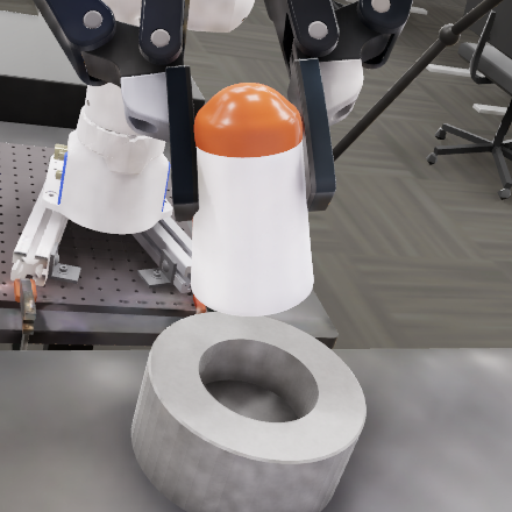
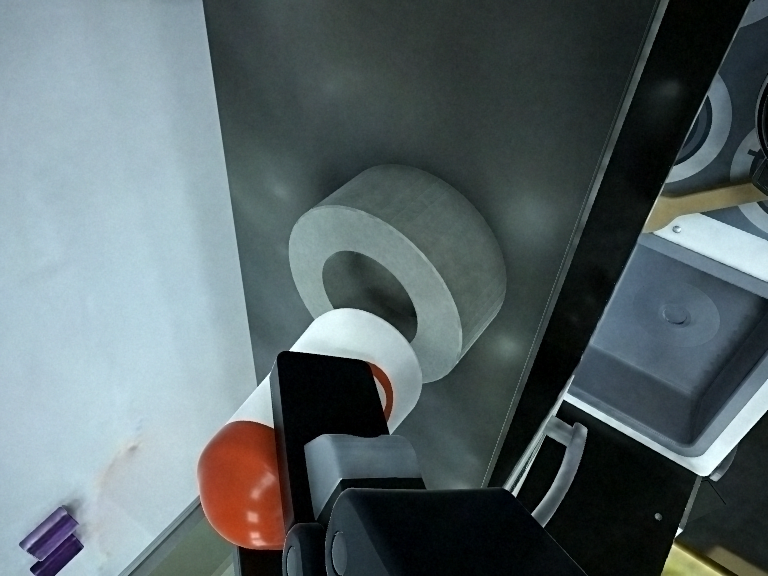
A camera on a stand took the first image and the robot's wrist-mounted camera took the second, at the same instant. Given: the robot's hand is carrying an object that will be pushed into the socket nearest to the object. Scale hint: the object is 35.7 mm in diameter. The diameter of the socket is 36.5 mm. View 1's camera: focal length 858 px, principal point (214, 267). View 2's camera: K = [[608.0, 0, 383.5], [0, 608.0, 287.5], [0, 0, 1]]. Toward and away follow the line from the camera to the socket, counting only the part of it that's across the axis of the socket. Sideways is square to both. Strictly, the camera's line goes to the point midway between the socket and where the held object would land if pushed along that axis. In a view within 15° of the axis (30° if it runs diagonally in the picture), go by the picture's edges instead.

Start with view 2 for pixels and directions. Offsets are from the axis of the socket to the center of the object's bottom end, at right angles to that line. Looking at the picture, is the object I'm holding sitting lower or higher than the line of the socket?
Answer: lower
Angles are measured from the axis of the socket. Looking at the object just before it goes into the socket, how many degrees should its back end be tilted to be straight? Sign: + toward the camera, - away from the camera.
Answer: -16.4°
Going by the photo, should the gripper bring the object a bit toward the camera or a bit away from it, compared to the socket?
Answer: A bit away from the camera, 9.5 mm.
